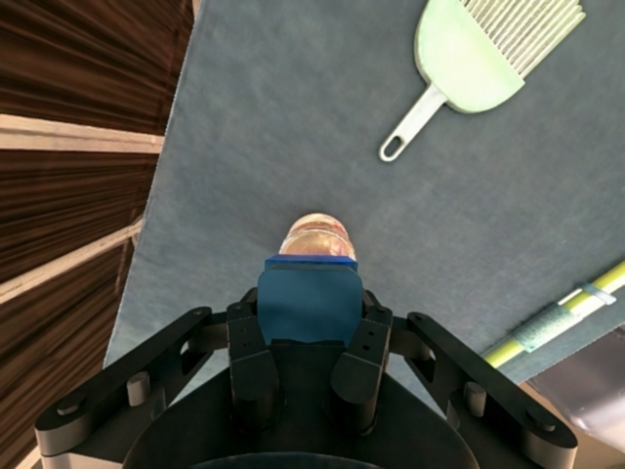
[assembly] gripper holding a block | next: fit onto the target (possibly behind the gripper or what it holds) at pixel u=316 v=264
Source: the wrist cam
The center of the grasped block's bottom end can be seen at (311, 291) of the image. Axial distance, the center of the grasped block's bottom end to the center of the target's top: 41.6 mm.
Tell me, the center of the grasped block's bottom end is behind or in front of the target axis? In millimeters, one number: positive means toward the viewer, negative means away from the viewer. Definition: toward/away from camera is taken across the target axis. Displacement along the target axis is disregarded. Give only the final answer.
-1.3

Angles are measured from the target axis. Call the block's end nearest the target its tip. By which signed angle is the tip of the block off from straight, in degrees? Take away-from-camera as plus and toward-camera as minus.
+22°

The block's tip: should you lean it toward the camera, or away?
toward
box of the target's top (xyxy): [278, 228, 356, 296]
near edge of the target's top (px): (318, 227)
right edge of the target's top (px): (356, 267)
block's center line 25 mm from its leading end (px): (310, 301)
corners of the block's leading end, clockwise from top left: (275, 254), (348, 255), (346, 328), (274, 326)
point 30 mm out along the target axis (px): (316, 282)
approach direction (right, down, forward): [0.04, -0.38, 0.93]
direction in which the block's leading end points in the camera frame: [0.02, 0.00, 1.00]
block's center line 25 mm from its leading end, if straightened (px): (309, 313)
